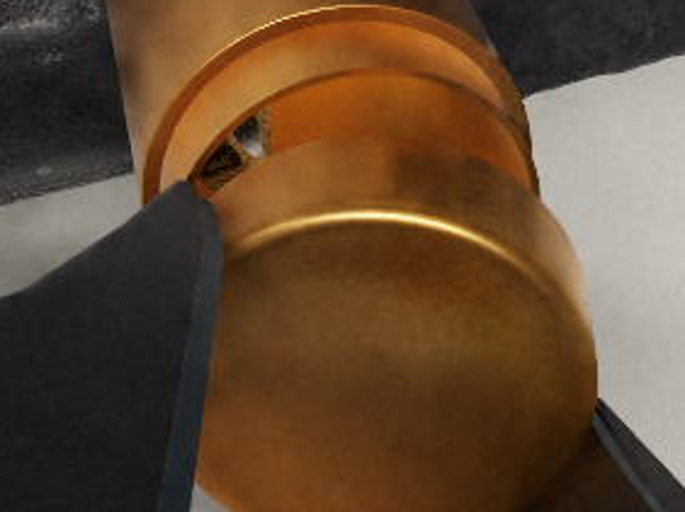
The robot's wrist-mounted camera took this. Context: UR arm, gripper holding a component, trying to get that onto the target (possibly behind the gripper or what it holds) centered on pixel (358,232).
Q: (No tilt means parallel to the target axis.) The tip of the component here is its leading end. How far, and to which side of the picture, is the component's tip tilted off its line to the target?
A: 12° to the right
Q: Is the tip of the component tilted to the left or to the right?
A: The tip is tilted to the right.
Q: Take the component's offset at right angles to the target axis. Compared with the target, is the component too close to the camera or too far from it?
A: Too far
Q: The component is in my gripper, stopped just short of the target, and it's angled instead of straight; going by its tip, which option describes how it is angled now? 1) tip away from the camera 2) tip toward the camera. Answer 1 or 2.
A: 1
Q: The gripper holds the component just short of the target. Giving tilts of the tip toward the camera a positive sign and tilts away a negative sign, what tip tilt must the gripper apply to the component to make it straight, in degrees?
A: +5°
